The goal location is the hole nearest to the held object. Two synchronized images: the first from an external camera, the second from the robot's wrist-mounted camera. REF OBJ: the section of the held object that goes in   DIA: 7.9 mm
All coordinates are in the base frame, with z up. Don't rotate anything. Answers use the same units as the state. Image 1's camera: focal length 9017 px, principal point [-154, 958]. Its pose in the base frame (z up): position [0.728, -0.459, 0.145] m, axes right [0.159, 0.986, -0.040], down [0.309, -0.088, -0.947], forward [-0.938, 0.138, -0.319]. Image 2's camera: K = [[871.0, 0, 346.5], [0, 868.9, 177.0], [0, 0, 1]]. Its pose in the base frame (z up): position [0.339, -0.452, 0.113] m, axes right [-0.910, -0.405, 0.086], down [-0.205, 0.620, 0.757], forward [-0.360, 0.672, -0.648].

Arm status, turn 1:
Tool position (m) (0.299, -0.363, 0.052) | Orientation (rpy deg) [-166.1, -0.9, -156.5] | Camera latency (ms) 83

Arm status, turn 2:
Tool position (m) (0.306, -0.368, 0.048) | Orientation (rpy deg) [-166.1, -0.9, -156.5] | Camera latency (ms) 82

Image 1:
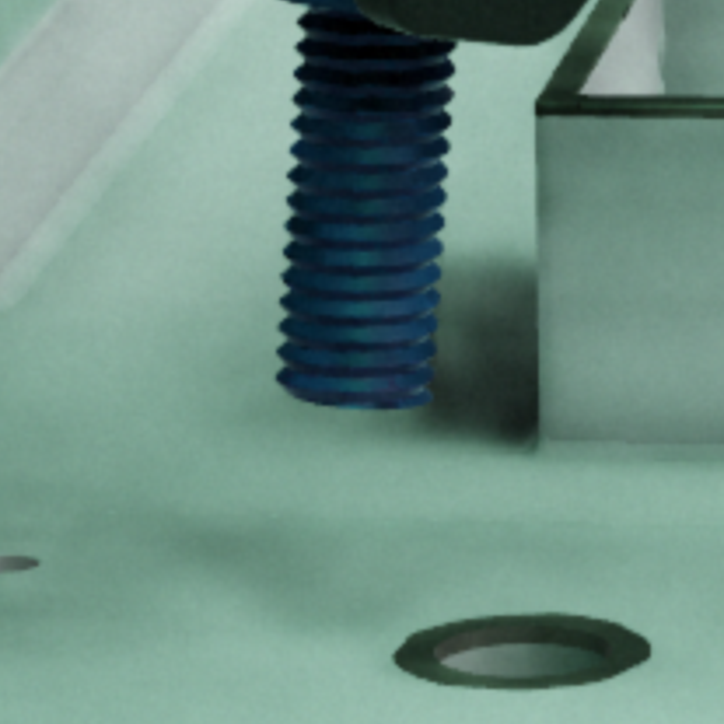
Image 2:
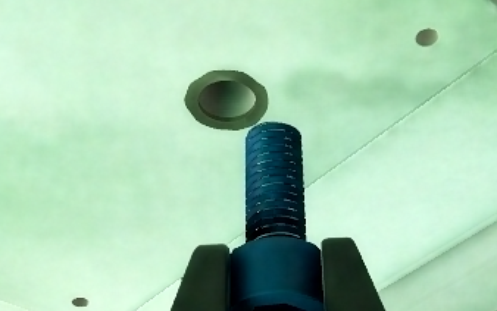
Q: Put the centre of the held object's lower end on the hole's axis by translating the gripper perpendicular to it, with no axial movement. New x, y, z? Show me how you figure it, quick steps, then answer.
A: Now at (0.306, -0.368, 0.048)
Move by (0.004, 0.007, 0.000)
x: 0.306 + 0.004 = 0.310
y: -0.368 + 0.007 = -0.361
z: 0.048 + 0.000 = 0.048
=> (0.310, -0.361, 0.048)

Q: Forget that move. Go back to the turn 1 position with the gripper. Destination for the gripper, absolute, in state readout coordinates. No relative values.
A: (0.299, -0.363, 0.052)
